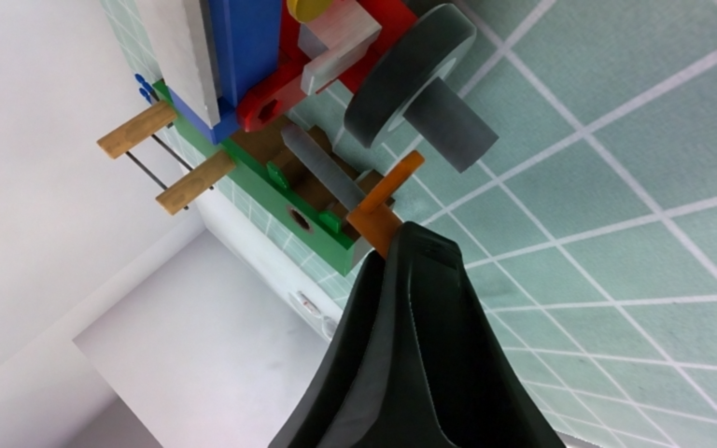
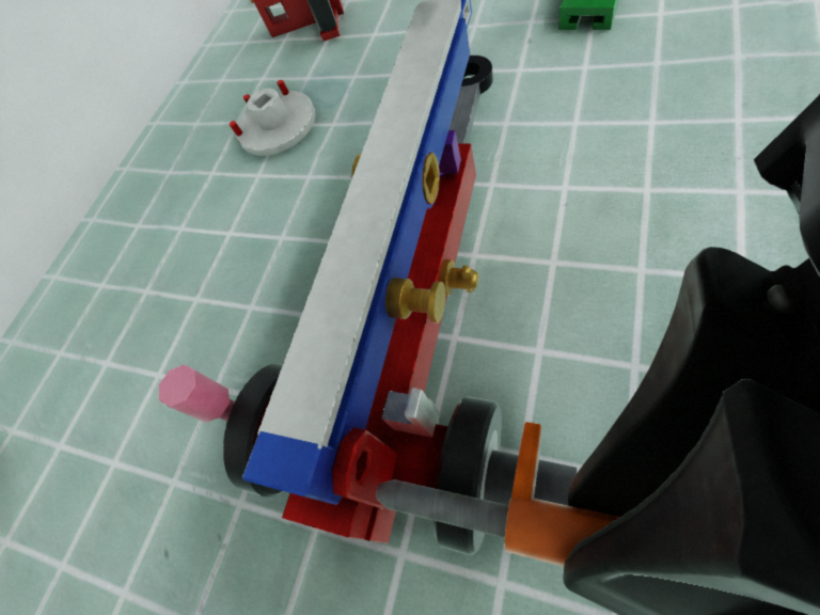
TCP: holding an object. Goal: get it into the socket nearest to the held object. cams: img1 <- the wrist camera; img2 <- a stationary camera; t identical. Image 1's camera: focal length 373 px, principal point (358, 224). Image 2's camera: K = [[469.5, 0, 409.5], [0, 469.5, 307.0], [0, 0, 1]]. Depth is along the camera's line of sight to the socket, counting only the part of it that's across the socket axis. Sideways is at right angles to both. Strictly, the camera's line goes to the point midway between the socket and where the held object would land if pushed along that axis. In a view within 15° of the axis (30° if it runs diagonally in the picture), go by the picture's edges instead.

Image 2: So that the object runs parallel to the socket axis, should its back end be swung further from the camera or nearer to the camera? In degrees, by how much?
Further, 2°
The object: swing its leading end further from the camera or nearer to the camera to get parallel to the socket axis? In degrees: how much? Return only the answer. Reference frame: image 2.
Nearer, 2°
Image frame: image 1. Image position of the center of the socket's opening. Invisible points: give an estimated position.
(269, 111)
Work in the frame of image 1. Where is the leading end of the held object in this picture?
(285, 127)
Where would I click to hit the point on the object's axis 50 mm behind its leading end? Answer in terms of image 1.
(385, 232)
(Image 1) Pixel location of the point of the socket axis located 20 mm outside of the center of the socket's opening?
(312, 154)
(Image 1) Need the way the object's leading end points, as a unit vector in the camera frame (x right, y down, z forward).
[-0.69, -0.72, 0.02]
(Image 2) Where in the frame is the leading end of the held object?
(378, 491)
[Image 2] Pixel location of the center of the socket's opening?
(363, 465)
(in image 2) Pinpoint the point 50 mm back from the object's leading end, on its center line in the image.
(559, 533)
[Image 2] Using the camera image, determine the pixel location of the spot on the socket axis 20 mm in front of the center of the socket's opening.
(429, 481)
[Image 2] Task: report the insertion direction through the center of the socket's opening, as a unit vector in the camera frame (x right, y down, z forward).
[-0.94, -0.11, 0.32]
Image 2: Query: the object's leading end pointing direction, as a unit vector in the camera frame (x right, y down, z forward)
[-0.94, -0.08, 0.34]
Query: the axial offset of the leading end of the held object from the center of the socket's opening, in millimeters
5.5 mm
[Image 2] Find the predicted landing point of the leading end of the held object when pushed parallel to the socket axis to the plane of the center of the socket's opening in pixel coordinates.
(361, 486)
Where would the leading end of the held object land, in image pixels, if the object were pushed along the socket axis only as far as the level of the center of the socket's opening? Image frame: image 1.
(274, 116)
